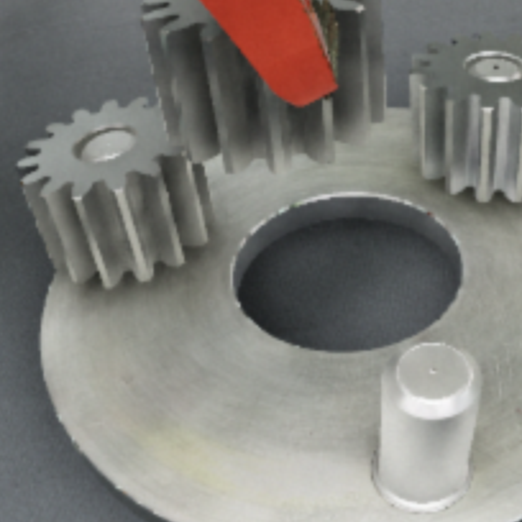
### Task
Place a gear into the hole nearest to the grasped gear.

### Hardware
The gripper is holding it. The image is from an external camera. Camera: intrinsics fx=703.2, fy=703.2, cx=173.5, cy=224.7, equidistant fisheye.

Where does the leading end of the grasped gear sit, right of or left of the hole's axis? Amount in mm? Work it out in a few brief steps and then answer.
Leading end at (275, 113), hole at (346, 262)
Gap along the axis ≈ 36.7 mm
Pushed straight in, it lands at (295, 257)
Its miss has a component of 51.1 px left
Scale that way ≈ 4.55 px/mm
Offset = 51.1 / 4.55 = 11.2 mm
Answer: left, 11.2 mm

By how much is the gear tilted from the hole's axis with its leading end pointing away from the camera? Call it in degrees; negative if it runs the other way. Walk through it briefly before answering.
Leading end at (275, 113)
10 mm back along its center line: (269, 66)
If it were straight, that would be at (268, 66)
The difference has a component of 0.2 px toward the camera
At about 2.31 px/mm, that's 0.2 / 2.31 = 0.1 mm
Its top leans asin(0.1 / 10) = 1° that way, so its leading end points away from the camera
Answer: 1

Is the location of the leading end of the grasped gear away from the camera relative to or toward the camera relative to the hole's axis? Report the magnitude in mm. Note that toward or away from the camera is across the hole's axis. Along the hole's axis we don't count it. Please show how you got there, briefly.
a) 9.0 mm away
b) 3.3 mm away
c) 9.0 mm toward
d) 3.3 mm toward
Leading end at (275, 113), hole at (346, 262)
Gap along the axis ≈ 36.7 mm
Pushed straight in, it lands at (295, 257)
Its miss has a component of 10.0 px away from the camera
Scale that way ≈ 3.01 px/mm
Offset = 10.0 / 3.01 = 3.3 mm
Answer: b
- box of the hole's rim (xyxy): [232, 194, 462, 351]
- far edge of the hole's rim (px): (337, 194)
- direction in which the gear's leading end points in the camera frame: [0.19, 0.78, 0.60]
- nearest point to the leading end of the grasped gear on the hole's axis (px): (335, 115)
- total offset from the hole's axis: 11.7 mm
